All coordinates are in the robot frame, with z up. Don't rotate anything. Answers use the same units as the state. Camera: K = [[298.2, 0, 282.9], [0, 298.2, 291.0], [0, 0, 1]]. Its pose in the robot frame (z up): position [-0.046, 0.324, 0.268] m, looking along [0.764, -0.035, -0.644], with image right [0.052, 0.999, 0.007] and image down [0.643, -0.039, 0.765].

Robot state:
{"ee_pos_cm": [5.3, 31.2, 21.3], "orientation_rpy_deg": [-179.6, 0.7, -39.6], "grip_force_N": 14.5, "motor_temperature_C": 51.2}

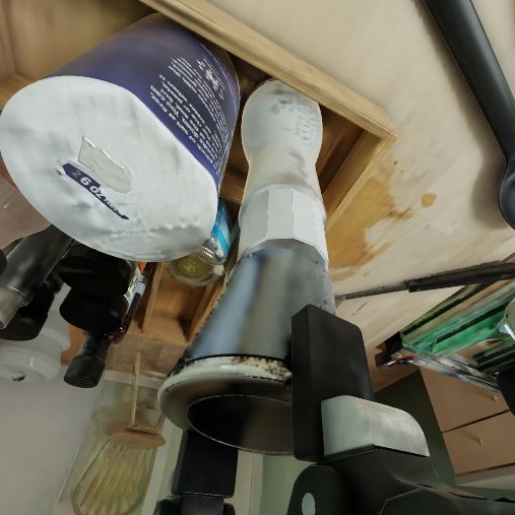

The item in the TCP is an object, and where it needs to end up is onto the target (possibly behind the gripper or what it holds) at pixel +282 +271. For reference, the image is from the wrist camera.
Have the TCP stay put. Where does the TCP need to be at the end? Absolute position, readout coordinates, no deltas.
[5.3, 31.2, 21.3]
